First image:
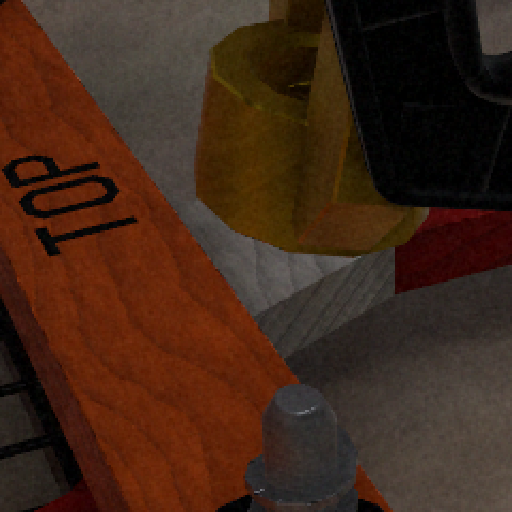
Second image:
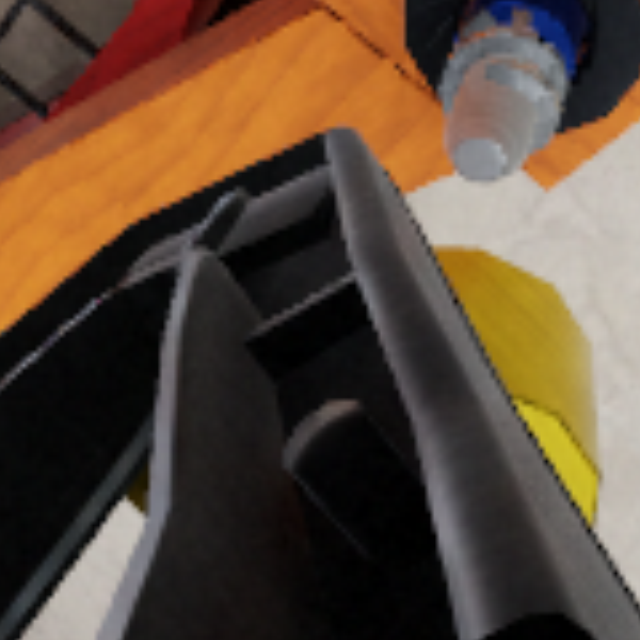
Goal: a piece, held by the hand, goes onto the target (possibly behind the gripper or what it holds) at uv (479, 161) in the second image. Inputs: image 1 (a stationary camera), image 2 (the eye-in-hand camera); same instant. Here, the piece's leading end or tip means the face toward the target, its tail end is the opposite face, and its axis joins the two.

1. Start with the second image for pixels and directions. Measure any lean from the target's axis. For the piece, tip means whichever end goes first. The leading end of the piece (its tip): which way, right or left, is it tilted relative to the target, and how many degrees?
Left, 8.1°
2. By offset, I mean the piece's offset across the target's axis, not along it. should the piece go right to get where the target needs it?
no
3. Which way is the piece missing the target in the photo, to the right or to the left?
It's missing it to the right.
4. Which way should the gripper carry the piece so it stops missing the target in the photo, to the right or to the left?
It should carry it to the left.
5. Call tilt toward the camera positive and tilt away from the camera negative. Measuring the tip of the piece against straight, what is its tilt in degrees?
-6.1°
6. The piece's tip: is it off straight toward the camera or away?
Away, by 6.1°.
